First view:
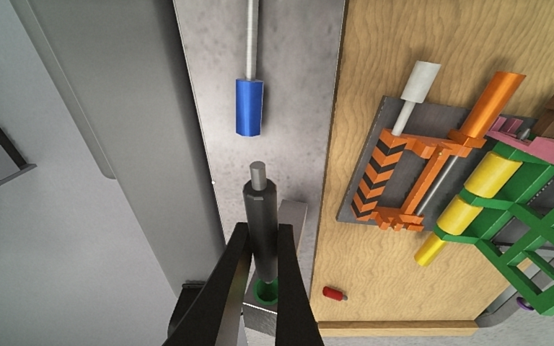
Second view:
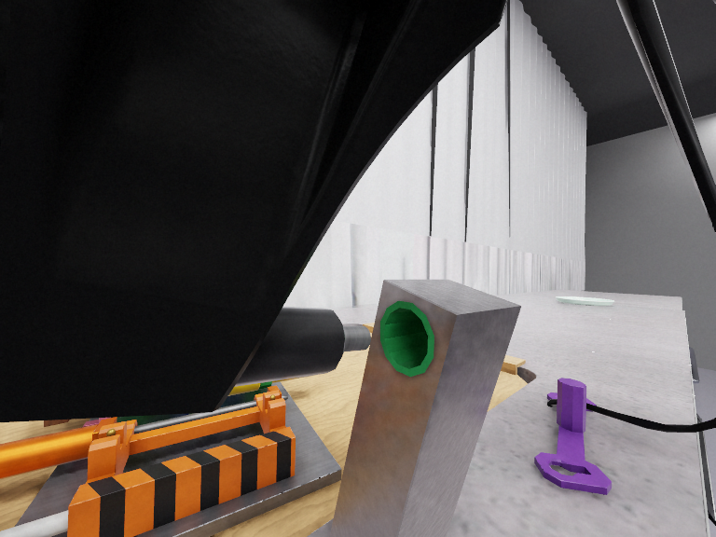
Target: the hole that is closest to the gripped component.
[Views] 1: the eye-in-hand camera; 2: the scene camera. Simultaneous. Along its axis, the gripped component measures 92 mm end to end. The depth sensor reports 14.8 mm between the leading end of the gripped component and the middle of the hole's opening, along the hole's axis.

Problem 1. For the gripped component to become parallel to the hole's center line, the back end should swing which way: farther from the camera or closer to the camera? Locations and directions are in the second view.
Farther
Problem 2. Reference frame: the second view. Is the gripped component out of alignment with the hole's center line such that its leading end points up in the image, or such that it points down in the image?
Down
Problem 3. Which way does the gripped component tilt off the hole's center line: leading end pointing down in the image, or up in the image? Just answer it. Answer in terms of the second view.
Down
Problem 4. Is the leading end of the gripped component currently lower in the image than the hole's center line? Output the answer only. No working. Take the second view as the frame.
No
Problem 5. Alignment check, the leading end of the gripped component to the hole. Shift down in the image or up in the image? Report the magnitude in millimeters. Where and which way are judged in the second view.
Down, 1.8 mm
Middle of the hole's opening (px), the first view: x=268, y=288
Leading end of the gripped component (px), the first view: x=268, y=279
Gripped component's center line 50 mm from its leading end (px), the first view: x=264, y=232
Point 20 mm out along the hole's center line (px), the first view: x=268, y=271
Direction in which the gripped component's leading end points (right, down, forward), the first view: [0.02, 0.79, 0.62]
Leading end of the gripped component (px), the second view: x=363, y=337
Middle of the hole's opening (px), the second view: x=404, y=337
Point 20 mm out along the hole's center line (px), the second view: x=347, y=348
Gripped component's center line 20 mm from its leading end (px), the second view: x=292, y=341
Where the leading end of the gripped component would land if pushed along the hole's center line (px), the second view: x=403, y=331
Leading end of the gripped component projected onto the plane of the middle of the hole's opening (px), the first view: x=268, y=291
